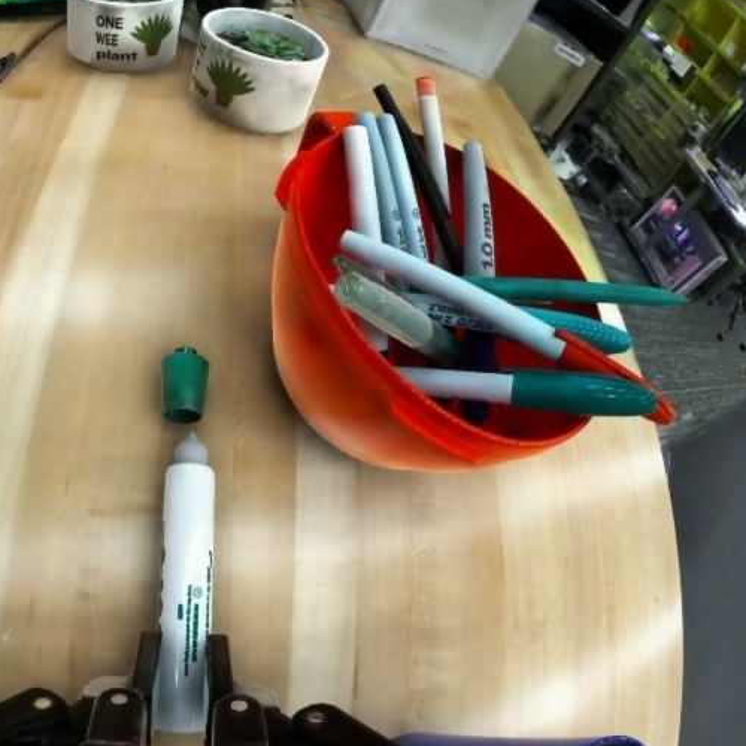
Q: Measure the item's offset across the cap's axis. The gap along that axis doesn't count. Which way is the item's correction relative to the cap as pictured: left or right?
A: Left
